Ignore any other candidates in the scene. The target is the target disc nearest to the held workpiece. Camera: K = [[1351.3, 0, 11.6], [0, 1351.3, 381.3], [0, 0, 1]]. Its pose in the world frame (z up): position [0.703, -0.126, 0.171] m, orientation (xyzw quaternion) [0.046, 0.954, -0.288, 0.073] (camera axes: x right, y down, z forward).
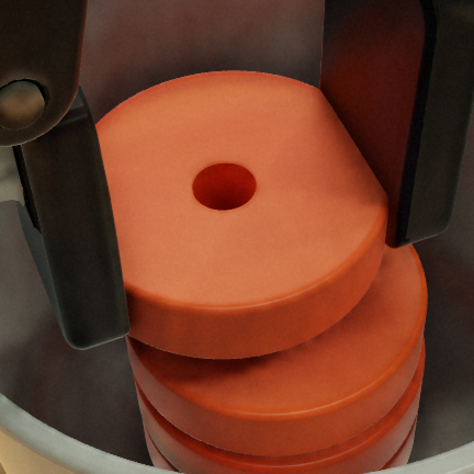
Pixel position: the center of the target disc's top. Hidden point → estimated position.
(270, 288)
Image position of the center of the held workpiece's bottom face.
(224, 237)
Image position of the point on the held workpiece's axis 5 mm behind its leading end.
(223, 210)
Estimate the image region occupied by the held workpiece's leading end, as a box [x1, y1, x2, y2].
[71, 126, 383, 363]
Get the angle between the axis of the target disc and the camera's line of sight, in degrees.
37
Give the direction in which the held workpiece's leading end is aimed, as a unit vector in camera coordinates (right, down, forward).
[0.15, 0.56, 0.81]
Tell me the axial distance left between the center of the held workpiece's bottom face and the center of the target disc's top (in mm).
7.5
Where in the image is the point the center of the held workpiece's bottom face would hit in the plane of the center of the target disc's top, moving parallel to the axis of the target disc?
(226, 275)
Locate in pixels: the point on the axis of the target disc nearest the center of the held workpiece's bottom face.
(270, 251)
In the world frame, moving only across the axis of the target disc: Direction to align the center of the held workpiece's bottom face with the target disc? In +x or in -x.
-x
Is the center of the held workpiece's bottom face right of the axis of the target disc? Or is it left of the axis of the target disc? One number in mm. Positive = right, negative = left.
-5.3
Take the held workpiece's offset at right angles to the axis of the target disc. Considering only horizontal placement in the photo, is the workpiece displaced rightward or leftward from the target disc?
It's displaced leftward.
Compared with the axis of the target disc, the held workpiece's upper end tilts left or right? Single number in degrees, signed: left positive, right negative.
-1
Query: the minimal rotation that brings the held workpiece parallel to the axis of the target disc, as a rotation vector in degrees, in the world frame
[-1, 1, 0]
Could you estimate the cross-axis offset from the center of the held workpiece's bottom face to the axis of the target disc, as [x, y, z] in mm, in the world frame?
[-5.0, 3.1, 0.0]
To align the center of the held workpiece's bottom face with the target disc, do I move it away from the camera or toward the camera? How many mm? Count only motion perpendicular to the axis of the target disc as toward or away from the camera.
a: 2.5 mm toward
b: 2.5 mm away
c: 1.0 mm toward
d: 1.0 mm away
a
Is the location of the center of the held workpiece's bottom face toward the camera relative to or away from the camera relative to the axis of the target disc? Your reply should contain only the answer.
away
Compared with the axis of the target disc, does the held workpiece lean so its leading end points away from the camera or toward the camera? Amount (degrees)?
1 degree toward
